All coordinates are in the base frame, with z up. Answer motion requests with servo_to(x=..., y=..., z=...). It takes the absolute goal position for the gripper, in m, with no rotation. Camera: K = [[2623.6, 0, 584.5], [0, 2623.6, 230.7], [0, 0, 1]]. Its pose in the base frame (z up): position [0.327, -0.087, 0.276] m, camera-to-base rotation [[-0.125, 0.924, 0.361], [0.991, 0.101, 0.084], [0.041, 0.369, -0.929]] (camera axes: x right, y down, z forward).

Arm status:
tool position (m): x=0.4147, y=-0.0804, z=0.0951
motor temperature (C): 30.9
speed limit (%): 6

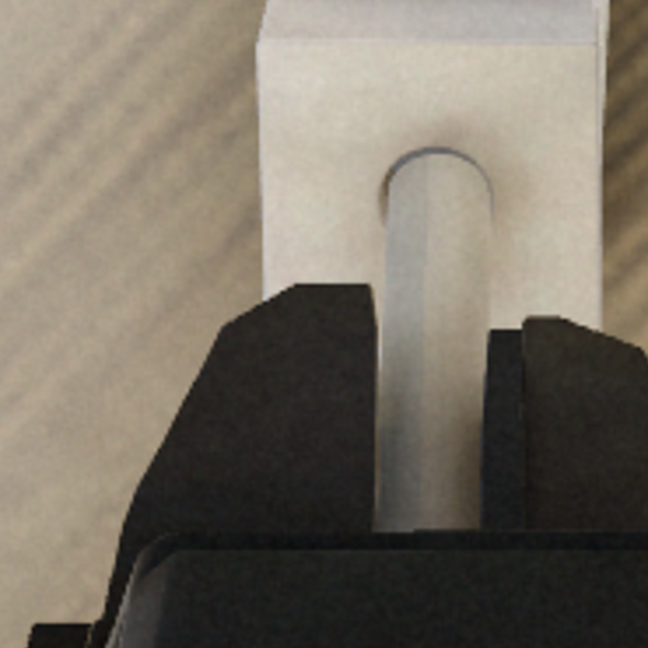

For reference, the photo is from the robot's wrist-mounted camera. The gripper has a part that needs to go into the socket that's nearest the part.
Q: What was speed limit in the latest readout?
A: 6%
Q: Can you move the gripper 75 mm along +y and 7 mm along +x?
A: servo_to(x=0.4217, y=-0.0054, z=0.0951)
